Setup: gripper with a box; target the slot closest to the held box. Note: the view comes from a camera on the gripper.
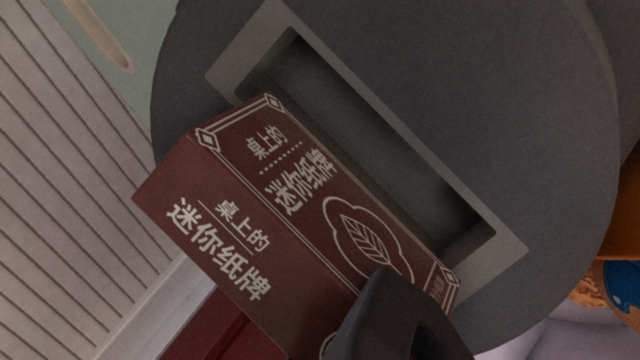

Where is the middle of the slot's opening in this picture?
[361, 160]

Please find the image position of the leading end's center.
[338, 211]

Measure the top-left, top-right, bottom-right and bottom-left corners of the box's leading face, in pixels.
[268, 89], [462, 281], [405, 329], [219, 145]

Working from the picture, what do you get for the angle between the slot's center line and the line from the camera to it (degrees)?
25.6°

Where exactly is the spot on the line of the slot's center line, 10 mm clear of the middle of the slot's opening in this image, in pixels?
[348, 176]

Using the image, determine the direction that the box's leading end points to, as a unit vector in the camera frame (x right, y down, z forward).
[0.30, -0.29, 0.91]

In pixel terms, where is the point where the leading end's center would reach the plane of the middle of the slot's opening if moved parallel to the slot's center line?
[341, 207]

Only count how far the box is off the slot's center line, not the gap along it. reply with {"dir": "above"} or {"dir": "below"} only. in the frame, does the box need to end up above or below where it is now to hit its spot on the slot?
{"dir": "above"}

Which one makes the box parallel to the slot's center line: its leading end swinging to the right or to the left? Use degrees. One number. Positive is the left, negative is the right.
-1.7

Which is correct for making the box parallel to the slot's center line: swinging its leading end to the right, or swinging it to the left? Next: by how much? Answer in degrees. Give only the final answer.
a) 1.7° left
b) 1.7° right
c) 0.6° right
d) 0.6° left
b

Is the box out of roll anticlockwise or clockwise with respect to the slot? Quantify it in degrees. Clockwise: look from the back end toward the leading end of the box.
anticlockwise, 1.0°

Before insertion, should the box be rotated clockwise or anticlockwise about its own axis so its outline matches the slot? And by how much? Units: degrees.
clockwise, 1.0°

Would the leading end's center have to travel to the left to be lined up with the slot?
no

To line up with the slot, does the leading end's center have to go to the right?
yes

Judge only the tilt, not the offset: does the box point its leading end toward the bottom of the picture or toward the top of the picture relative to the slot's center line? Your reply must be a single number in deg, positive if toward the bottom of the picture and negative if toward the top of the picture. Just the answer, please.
4.4
